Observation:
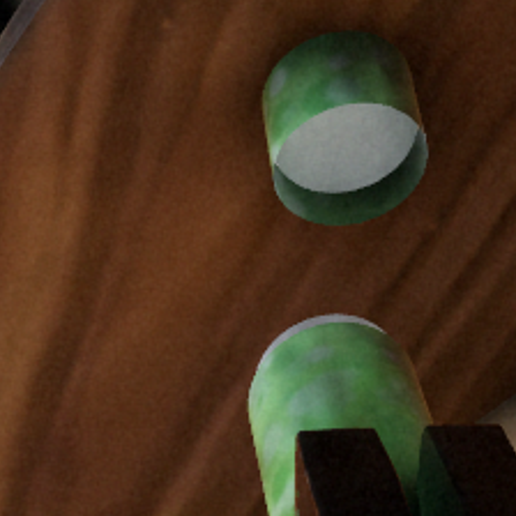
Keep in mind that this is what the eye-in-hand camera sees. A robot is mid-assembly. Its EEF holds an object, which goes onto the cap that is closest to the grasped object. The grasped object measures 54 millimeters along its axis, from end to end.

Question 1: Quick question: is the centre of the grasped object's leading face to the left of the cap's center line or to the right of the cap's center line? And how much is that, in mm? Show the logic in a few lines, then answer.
Leading end at [326, 377], cap at [345, 139]
Gap along the axis ≈ 36.1 mm
Pushed straight on, it lands at [289, 150]
Its miss has a component of 57.5 px left
Scale that way ≈ 8.57 px/mm
Offset = 57.5 / 8.57 = 6.7 mm
Final answer: Left, 6.7 mm
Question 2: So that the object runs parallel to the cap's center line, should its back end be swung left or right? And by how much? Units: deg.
Left, 4 deg
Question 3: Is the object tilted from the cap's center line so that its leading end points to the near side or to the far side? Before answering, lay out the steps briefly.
Leading end at [326, 377]
10 mm back along its center line: [340, 424]
If it were straight, that would be at [338, 448]
The difference has a component of 18.8 px to the near side
At about 6.14 px/mm, that's 18.8 / 6.14 = 3.1 mm
Its back end leans asin(3.1 / 10) = 18° that way, so its leading end points to the far side
Final answer: Far side
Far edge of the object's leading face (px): [340, 439]
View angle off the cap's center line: 42 deg
